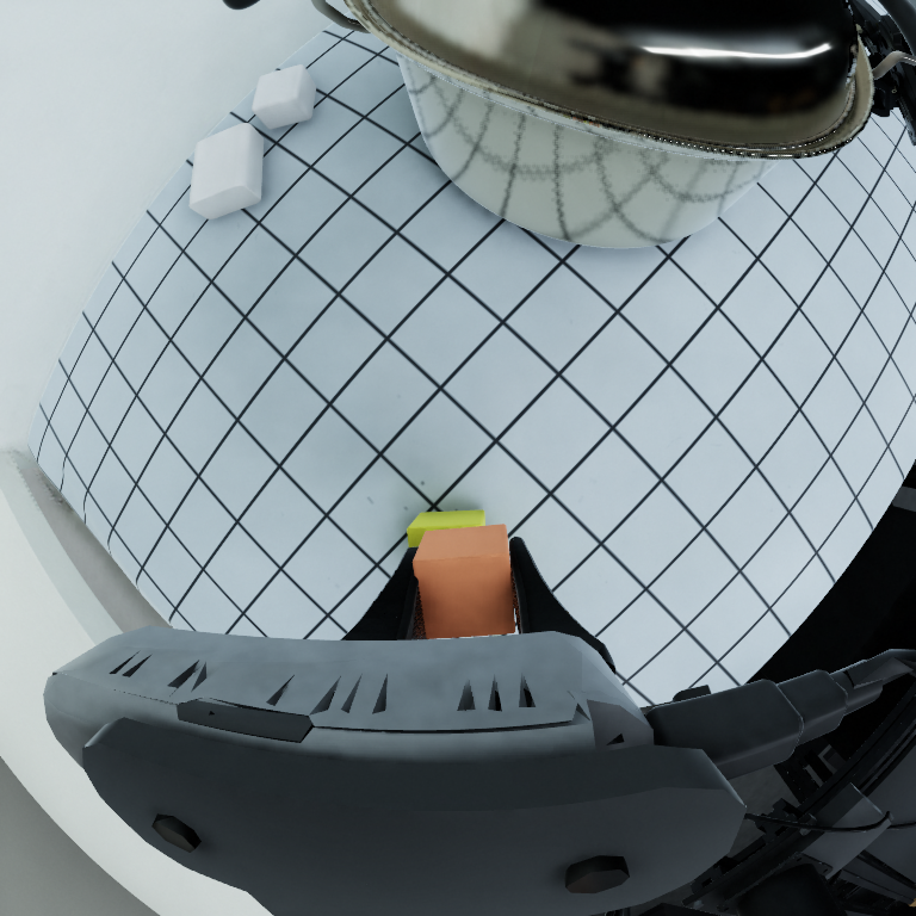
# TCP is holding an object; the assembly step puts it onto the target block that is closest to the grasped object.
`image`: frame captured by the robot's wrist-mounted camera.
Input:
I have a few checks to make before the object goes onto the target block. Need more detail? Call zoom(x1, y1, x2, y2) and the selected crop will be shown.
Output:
zoom(310, 440, 560, 690)
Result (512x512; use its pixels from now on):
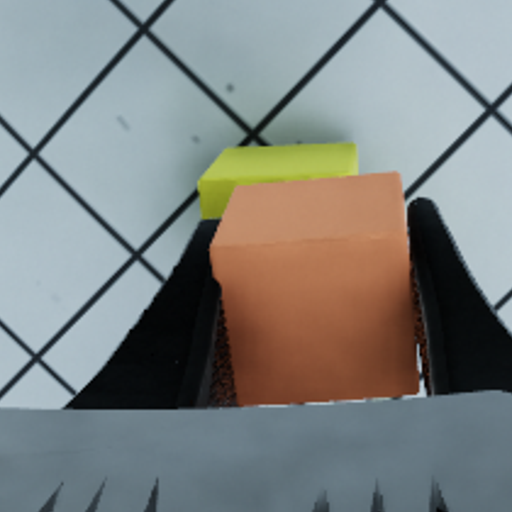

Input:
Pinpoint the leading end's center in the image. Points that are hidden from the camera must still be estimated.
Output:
[325, 251]

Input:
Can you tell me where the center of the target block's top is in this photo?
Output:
[278, 251]

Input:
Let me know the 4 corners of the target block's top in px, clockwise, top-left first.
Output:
[196, 178], [352, 172], [360, 321], [210, 324]

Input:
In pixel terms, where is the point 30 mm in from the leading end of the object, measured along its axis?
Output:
[318, 317]

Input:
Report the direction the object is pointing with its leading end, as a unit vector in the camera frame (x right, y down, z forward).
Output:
[0.07, -0.17, 0.98]

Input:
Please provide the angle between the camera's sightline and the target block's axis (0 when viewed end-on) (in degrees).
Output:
20°

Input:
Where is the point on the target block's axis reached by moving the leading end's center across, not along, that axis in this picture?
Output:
[274, 263]

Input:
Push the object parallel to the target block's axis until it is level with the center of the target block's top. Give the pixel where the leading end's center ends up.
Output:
[327, 240]

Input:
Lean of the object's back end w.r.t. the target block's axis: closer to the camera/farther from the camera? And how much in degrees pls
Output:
farther, 4°

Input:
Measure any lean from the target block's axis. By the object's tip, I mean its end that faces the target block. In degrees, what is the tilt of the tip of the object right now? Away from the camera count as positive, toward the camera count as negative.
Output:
-4°

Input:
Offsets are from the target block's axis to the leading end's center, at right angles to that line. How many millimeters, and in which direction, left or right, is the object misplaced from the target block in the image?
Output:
9.6 mm, right

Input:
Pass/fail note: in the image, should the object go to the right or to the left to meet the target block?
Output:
To the left

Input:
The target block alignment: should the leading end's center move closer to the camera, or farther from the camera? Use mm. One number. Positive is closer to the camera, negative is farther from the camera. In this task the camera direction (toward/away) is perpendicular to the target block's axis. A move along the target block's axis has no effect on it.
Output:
-5.7

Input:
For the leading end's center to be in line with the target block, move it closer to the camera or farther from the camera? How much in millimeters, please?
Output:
farther, 5.7 mm

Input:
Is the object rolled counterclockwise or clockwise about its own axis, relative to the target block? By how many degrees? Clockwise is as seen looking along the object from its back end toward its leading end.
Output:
counterclockwise, 3°

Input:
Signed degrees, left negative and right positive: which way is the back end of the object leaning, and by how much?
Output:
+3°

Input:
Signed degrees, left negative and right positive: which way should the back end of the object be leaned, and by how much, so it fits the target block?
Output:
-3°
